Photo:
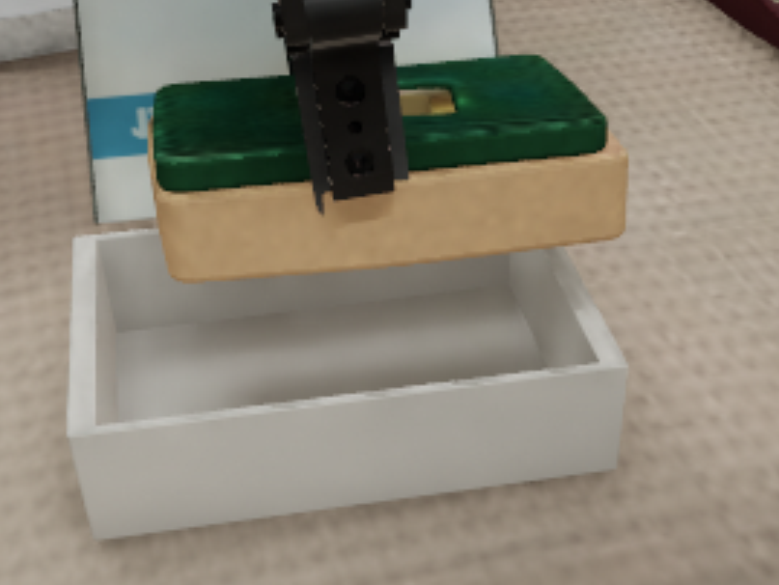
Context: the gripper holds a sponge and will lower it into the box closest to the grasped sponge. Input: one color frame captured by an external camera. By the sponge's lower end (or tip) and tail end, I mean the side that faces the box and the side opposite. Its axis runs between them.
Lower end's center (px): (380,215)
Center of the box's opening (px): (332,294)
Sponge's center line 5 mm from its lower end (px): (379,196)
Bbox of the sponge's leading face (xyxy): [154, 151, 633, 294]
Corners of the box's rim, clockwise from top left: (100,235), (519,192), (600,362), (93,424)
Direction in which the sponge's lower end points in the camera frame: [0.04, 0.86, 0.51]
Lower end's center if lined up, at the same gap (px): (326,225)
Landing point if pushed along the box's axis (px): (383,283)
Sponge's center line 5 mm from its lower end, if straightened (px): (379,198)
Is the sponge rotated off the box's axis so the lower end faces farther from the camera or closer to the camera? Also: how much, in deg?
Closer, 9.1°
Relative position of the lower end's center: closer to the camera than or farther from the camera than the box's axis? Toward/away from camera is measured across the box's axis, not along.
Farther
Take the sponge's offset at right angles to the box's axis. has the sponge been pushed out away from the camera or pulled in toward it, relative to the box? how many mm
pushed out away from the camera, 4 mm
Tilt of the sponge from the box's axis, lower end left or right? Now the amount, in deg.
Right, 0.8°
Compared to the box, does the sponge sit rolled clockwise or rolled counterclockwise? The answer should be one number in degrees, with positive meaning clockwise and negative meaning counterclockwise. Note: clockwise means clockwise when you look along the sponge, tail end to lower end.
0.7
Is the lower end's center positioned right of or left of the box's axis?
Right
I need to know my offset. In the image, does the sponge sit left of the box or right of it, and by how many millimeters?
Right of it, 14 mm
